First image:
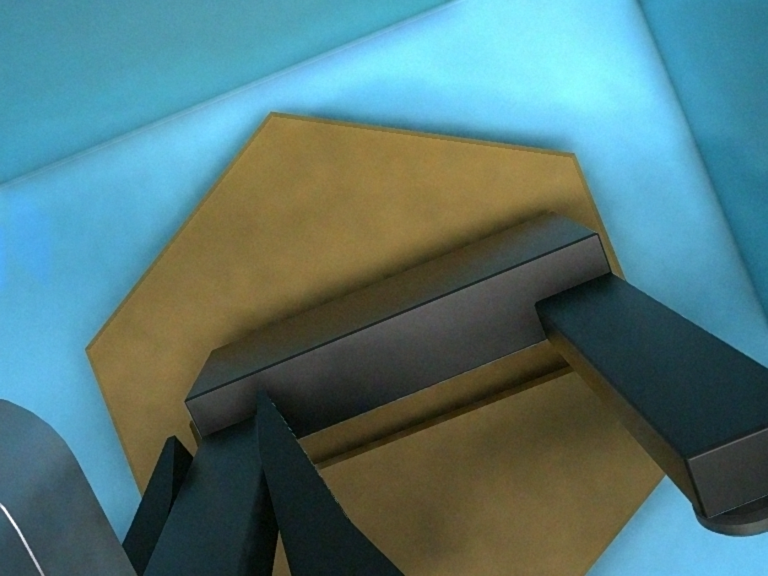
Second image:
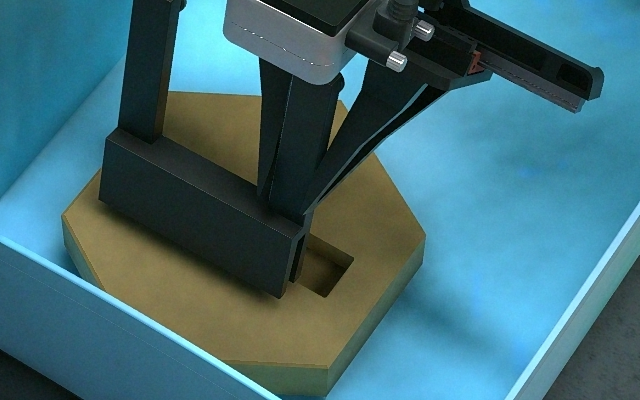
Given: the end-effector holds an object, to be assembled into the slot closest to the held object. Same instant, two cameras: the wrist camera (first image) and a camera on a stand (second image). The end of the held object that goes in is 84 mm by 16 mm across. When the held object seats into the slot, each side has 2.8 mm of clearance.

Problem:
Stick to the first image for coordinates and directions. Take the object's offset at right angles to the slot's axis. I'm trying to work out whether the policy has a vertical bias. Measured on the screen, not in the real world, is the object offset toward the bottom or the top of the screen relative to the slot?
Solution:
Top
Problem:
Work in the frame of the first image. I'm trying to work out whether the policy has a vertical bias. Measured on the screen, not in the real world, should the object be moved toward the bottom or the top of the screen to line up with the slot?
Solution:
Bottom
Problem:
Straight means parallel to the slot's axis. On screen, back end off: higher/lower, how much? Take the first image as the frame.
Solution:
Lower, 13°
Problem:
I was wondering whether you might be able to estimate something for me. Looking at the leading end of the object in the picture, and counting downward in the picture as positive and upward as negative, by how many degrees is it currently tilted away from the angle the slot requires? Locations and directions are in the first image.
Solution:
-13°
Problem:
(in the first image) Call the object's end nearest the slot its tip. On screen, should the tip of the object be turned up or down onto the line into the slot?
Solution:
down
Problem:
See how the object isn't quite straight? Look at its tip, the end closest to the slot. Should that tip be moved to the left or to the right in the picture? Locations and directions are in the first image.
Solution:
Right
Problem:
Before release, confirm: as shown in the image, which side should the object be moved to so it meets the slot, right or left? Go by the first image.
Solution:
Left
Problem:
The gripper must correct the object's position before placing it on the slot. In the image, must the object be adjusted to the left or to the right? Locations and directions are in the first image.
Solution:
To the left
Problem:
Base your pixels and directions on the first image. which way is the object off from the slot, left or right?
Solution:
right
